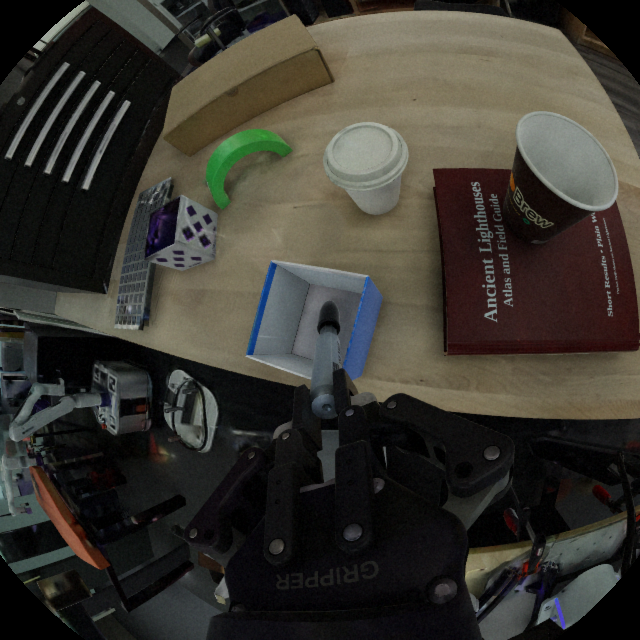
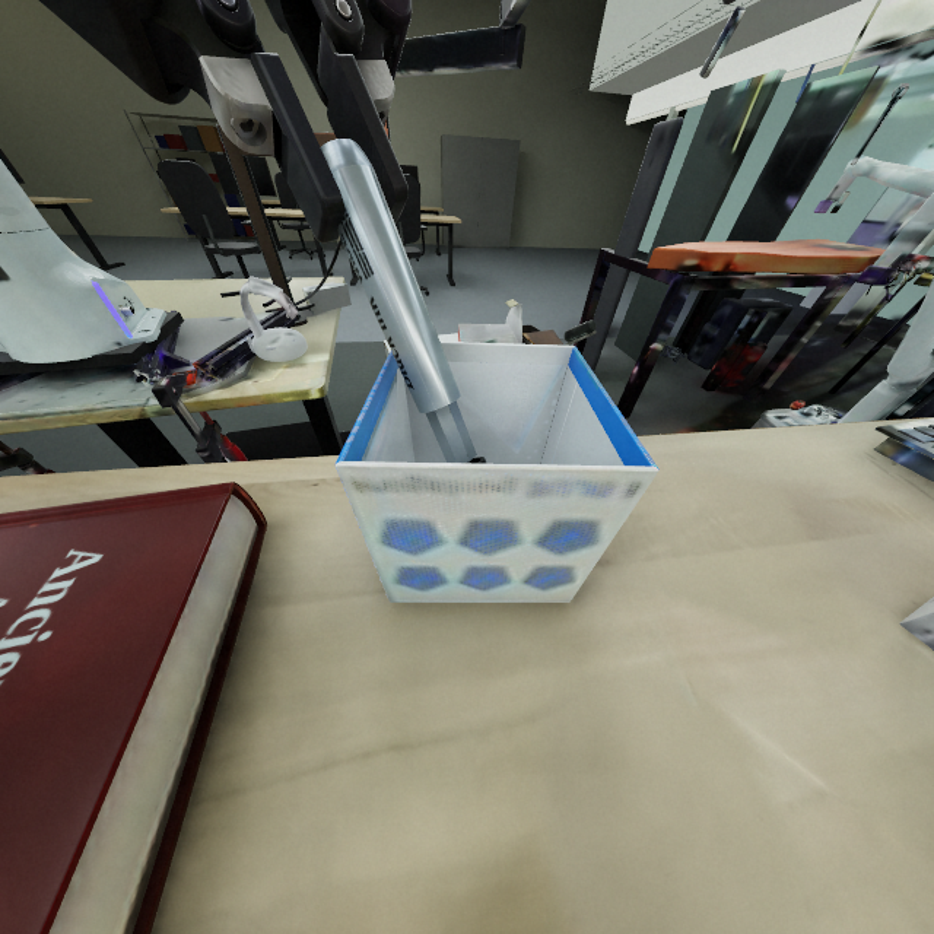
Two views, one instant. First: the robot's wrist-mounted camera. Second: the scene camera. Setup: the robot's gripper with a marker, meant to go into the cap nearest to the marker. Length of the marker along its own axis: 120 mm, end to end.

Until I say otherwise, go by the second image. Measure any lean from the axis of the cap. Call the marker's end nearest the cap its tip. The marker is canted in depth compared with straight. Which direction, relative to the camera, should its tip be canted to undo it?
Toward the camera
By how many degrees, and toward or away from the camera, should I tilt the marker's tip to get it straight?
11 degrees, toward the camera.
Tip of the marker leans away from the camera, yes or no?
Yes
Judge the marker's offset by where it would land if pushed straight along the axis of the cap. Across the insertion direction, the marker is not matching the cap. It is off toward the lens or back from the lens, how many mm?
Back from the lens, 2.7 mm.
